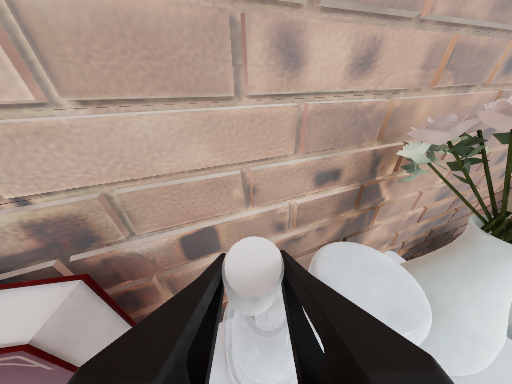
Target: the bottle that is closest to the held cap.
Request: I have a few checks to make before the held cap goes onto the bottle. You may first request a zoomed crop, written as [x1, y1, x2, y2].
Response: [210, 220, 330, 340]
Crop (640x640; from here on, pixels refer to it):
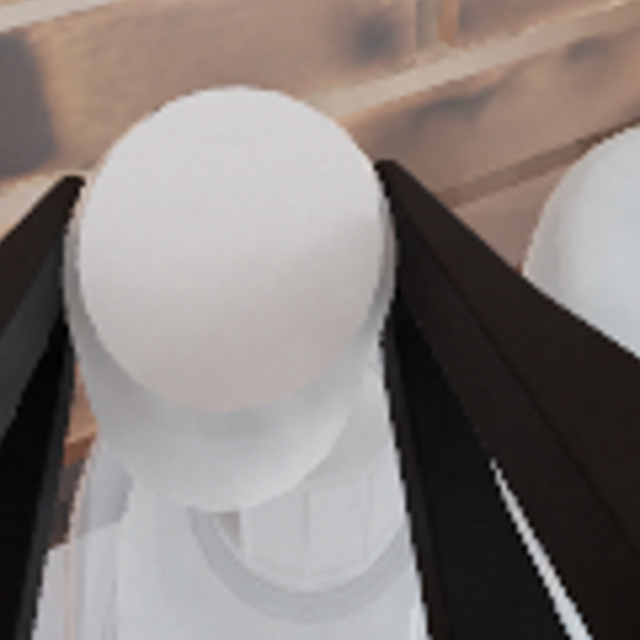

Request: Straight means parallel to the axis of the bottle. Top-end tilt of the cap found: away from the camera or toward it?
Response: The top end is tilted 11° toward the camera.

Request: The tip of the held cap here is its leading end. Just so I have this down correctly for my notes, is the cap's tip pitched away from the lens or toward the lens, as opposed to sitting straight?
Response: Away

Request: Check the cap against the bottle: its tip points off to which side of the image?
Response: Left

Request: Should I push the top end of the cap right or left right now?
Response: Left

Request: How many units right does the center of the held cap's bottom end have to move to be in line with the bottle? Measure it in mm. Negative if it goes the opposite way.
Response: 10

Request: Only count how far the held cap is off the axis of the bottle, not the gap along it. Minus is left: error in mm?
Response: -10 mm

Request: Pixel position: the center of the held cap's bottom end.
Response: (226, 329)

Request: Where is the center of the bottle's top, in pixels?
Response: (304, 352)

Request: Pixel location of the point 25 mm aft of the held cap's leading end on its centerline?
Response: (230, 247)

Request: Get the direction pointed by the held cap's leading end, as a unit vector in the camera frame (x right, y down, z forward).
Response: [-0.03, 0.74, 0.67]

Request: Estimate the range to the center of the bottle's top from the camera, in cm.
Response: 13.0 cm

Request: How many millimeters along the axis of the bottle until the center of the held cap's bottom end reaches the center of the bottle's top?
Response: 6 mm

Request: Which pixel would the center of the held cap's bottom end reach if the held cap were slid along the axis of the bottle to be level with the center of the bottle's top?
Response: (228, 353)
